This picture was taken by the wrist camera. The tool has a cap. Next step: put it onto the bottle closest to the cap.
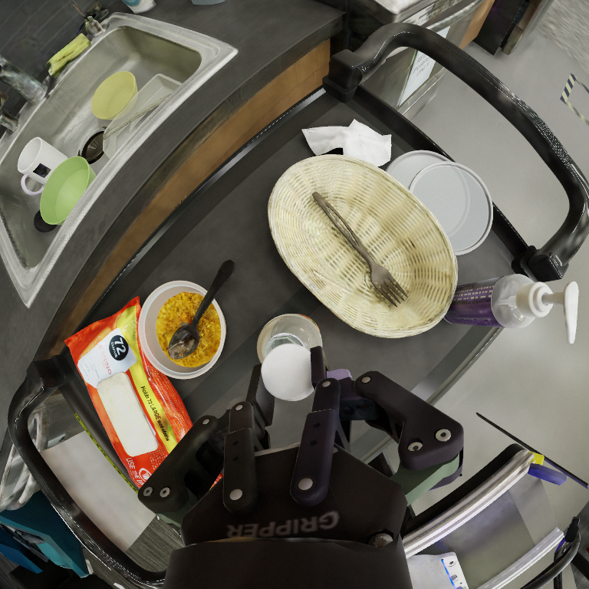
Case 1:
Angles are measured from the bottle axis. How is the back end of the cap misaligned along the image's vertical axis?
Tilted up

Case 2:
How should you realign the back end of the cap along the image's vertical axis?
Tilt it down

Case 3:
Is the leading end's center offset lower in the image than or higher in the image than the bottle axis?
Lower

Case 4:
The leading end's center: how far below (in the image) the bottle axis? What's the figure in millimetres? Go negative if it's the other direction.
+6
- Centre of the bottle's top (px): (282, 354)
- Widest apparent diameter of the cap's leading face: 54 px
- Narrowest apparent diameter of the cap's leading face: 53 px
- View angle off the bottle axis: 11 degrees
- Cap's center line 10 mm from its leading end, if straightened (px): (291, 377)
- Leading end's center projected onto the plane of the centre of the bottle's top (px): (297, 363)
